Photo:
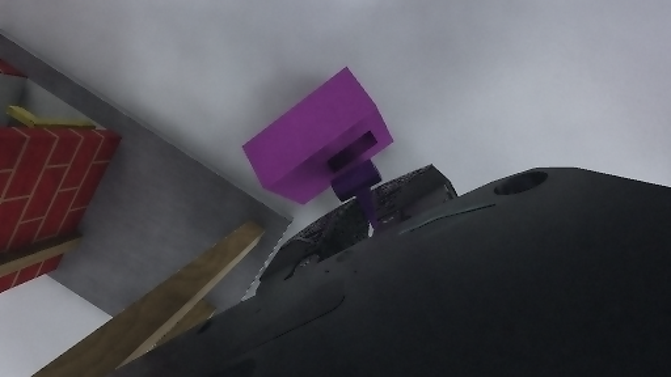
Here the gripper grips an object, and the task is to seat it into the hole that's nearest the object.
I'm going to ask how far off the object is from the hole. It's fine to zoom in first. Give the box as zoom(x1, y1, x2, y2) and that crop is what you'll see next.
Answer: zoom(300, 100, 440, 240)
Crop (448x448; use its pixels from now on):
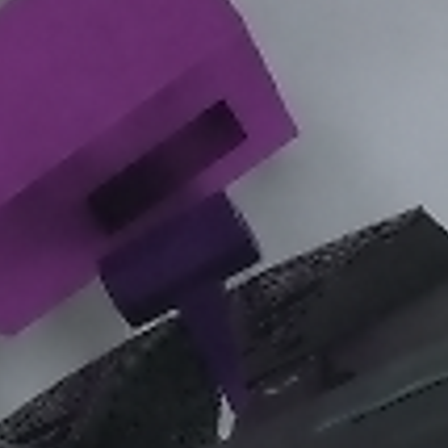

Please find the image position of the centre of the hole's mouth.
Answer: (162, 172)

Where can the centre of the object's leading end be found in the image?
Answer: (161, 225)

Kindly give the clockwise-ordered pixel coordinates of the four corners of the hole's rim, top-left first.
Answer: (69, 208), (223, 97), (248, 138), (108, 238)

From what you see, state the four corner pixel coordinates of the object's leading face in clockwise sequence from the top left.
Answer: (93, 261), (222, 187), (228, 189), (104, 260)

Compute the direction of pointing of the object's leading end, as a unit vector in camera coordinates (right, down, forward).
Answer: [-0.48, -0.87, 0.06]

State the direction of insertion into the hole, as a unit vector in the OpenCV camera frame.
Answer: [-0.48, -0.79, 0.37]

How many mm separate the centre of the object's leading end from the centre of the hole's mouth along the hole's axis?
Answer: 4.9 mm

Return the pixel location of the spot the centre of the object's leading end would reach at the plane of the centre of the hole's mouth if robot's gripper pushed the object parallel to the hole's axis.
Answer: (146, 202)

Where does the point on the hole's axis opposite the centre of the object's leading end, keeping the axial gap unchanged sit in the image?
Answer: (178, 195)

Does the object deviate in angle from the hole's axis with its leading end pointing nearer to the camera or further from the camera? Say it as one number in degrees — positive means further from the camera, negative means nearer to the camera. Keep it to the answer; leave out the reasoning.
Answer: -18

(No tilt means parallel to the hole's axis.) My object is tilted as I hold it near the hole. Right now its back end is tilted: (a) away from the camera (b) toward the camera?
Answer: a

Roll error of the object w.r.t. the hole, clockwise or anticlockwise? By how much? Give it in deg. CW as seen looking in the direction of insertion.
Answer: 2 degrees anticlockwise

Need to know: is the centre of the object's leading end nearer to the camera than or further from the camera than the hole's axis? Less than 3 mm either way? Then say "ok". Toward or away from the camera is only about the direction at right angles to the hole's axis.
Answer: further

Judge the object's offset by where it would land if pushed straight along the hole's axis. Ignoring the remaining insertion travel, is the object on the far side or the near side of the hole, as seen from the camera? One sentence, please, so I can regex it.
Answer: It is on the far side.

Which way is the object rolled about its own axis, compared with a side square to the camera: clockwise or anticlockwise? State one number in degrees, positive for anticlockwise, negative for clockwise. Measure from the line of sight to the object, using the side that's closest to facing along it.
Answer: +8
